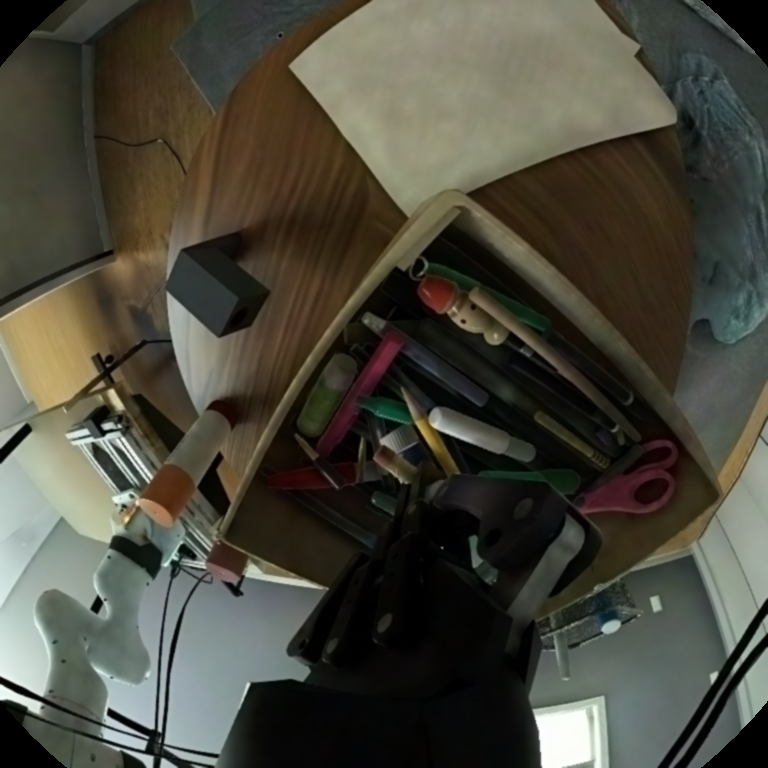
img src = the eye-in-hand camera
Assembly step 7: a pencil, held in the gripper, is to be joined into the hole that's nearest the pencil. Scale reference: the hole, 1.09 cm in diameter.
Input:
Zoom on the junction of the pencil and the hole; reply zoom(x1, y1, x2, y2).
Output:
zoom(200, 220, 490, 510)
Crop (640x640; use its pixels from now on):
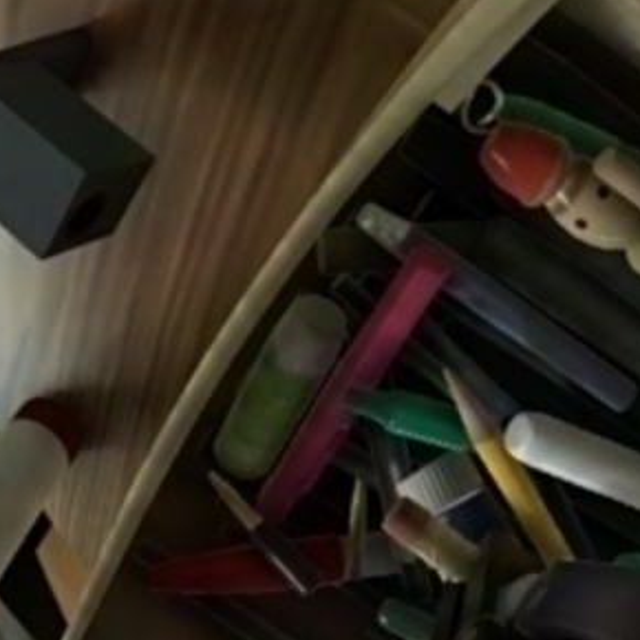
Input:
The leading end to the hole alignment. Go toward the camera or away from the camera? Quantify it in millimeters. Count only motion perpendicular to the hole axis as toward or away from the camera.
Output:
toward, 13.9 mm
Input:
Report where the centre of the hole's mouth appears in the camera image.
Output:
[85, 215]
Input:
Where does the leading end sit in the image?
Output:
[393, 510]
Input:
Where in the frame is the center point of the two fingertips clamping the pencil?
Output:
[506, 574]
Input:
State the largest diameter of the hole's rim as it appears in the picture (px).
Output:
52 px
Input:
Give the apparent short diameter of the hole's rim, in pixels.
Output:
19 px
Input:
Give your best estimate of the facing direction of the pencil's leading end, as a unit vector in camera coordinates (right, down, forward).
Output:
[-0.78, -0.62, -0.09]
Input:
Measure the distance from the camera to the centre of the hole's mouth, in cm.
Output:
16.2 cm
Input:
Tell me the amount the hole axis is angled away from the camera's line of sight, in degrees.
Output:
68°
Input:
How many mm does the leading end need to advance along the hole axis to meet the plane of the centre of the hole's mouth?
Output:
89.3 mm
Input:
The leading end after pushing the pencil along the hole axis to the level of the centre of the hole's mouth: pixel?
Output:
[81, 257]
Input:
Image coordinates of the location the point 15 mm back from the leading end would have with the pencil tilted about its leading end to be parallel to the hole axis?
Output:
[446, 551]
